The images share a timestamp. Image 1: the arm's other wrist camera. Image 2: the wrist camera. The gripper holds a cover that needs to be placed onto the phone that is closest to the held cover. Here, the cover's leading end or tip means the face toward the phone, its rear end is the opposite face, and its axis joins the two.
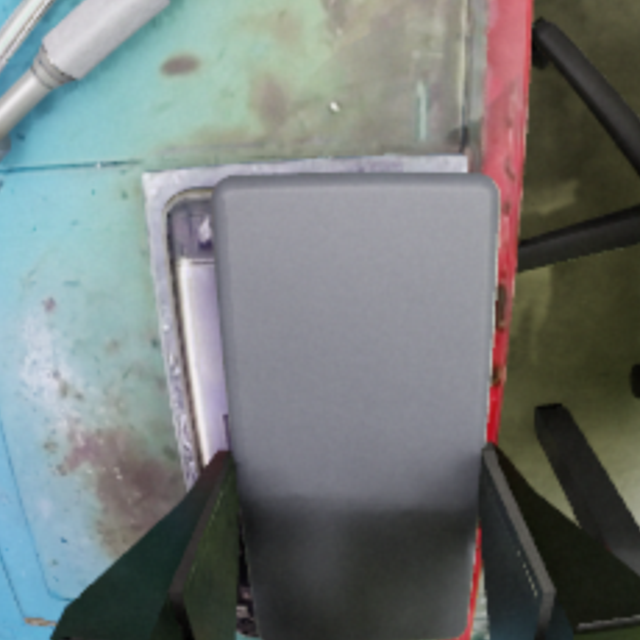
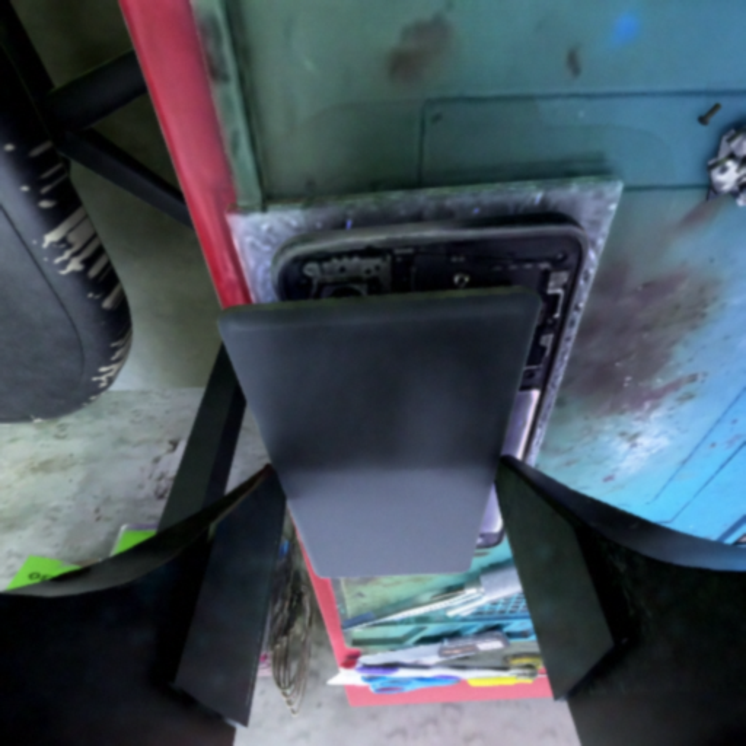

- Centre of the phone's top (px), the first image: (305, 412)
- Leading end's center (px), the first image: (359, 452)
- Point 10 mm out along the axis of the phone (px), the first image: (303, 428)
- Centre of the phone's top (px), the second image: (428, 482)
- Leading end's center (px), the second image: (386, 483)
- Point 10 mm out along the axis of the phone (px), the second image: (431, 507)
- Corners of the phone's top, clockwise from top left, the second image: (318, 406), (543, 389), (502, 533), (351, 543)
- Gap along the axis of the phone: 6 mm
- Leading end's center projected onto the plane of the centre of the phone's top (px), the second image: (385, 469)
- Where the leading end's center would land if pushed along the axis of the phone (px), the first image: (359, 442)

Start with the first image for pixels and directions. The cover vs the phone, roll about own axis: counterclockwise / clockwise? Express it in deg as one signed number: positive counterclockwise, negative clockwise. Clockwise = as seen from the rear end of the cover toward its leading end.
-1

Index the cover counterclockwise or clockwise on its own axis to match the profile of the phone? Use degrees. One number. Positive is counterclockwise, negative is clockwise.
1

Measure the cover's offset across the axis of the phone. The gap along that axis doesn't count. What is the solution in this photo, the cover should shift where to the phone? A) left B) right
A

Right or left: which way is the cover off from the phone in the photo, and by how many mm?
Right, 16 mm

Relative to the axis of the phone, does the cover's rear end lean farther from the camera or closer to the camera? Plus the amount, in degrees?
1° closer

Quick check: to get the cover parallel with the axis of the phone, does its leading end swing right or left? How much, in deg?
1° right

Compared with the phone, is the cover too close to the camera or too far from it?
Too far

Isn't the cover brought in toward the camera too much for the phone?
No
